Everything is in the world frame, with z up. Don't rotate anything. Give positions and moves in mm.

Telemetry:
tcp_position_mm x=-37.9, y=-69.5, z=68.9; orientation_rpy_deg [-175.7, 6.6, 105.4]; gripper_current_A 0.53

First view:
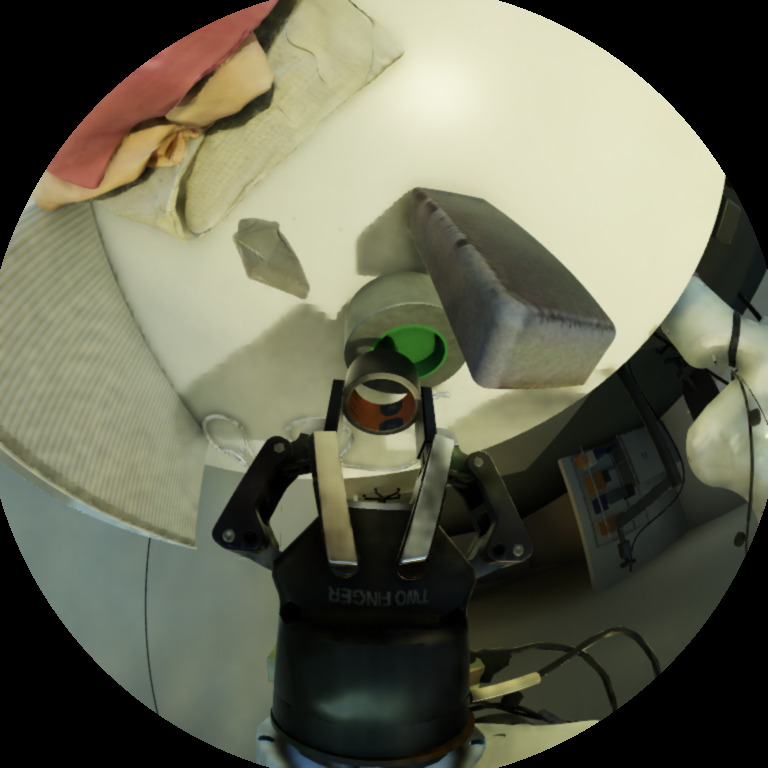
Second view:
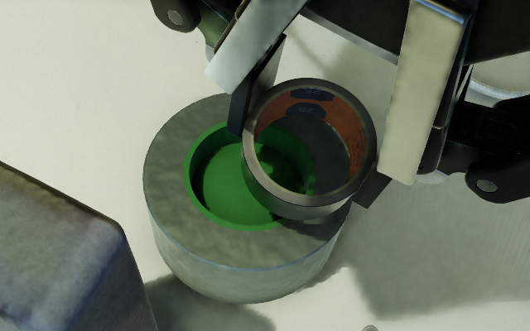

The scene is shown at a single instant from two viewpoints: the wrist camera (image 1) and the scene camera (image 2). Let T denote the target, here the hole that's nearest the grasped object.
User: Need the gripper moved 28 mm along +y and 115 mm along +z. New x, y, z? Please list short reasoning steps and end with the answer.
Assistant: Now at x=-37.9, y=-69.5, z=68.9
Move by x=0.0, y=28.0, z=115.0
x: -37.9 + 0.0 = -37.9
y: -69.5 + 28.0 = -41.5
z: 68.9 + 115.0 = 183.9
Final answer: x=-37.9, y=-41.5, z=183.9
